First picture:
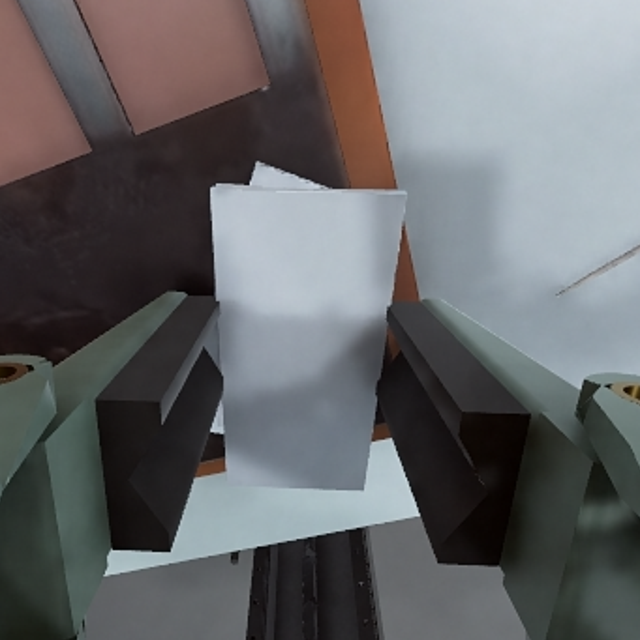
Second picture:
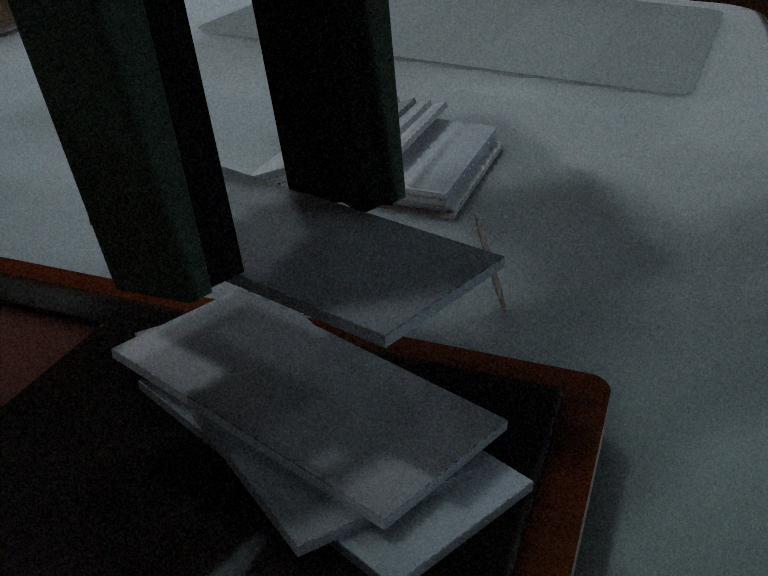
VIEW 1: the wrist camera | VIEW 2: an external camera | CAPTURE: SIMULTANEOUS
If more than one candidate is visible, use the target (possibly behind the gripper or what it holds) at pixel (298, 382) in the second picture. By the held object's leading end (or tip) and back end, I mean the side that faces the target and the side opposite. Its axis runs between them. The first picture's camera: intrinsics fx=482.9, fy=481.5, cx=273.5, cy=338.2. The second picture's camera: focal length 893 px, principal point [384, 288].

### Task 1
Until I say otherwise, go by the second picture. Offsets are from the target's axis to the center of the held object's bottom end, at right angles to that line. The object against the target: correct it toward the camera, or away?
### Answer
toward the camera
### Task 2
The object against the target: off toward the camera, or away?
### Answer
away
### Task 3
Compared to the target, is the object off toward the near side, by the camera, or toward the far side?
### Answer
Toward the far side, 8.6 mm.
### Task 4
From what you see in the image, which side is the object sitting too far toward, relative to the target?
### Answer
The left
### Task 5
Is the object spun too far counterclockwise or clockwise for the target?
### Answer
Counterclockwise
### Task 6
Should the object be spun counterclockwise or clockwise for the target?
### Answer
Clockwise
